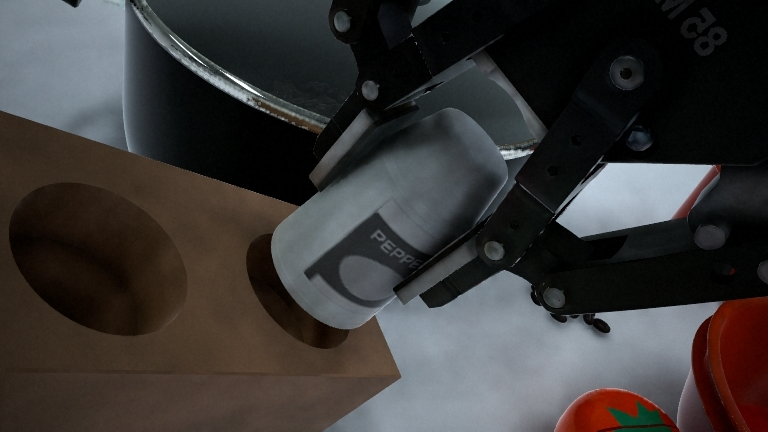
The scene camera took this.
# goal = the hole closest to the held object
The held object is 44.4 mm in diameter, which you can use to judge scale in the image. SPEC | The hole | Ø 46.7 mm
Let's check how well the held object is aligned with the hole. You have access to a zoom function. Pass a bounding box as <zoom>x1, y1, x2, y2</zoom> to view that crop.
<zoom>130, 52, 510, 432</zoom>
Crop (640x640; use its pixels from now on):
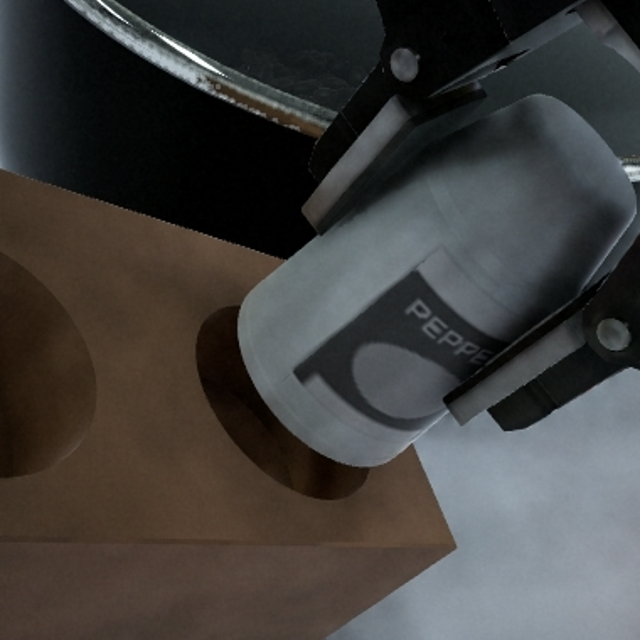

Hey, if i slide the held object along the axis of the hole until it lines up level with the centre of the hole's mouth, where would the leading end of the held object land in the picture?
(295, 396)

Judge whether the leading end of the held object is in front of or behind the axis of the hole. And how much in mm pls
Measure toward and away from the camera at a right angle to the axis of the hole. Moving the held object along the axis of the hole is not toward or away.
2.6 mm behind

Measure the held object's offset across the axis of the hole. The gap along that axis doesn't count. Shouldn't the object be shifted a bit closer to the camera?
Yes

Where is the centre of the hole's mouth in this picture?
(288, 398)

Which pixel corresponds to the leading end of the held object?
(326, 370)

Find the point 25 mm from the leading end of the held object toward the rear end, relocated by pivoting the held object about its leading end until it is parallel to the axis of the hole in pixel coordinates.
(413, 298)

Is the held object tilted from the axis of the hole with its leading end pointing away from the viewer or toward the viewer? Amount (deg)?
5 deg away

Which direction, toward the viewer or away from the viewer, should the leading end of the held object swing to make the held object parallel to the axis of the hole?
toward

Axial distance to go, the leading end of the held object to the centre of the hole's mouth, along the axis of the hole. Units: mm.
9.6 mm

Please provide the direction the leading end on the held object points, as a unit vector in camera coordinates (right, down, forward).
[-0.68, 0.57, 0.46]
